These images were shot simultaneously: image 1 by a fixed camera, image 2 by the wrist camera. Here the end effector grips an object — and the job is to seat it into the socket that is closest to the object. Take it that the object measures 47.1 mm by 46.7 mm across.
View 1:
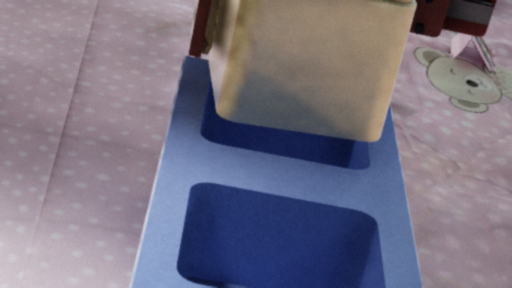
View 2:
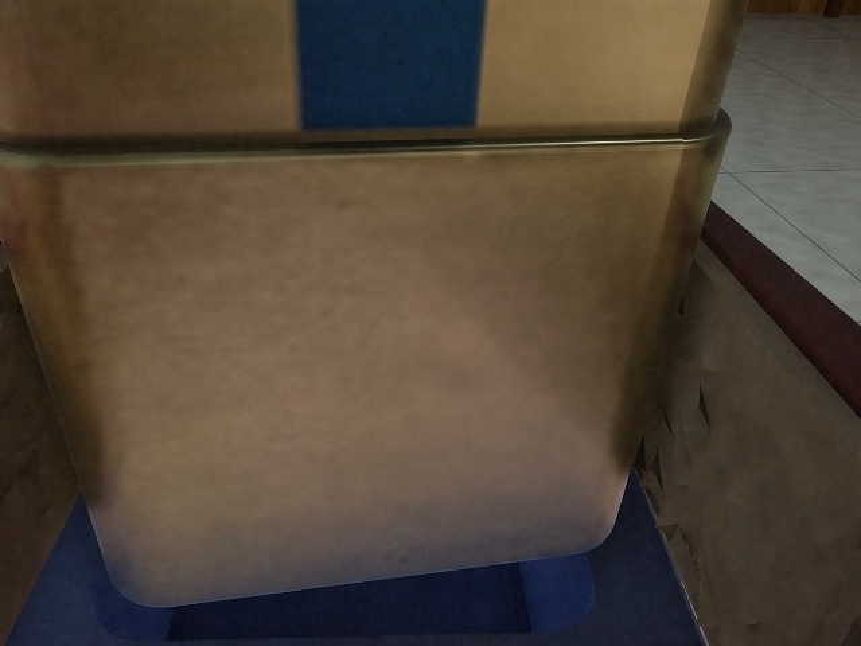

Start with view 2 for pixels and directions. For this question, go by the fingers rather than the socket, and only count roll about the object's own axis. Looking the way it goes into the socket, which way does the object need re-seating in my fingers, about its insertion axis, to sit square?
Clockwise
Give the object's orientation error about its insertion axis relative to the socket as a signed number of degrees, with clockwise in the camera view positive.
-7°
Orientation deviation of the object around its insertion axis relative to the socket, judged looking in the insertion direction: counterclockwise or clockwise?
counterclockwise
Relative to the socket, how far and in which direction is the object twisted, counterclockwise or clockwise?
It's twisted 7° counterclockwise.
